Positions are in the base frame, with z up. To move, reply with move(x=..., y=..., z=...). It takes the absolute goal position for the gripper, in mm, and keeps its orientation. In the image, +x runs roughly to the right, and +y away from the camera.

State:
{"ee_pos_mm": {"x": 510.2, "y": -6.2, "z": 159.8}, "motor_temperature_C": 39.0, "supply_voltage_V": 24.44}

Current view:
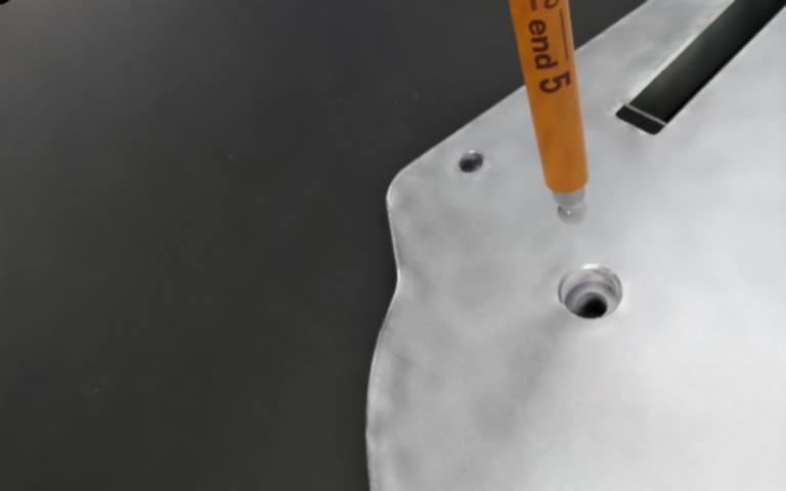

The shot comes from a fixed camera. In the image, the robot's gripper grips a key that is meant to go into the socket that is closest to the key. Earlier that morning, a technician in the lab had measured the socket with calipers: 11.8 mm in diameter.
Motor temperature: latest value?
39.0 C

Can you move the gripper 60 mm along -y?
move(x=510.2, y=-66.2, z=159.8)
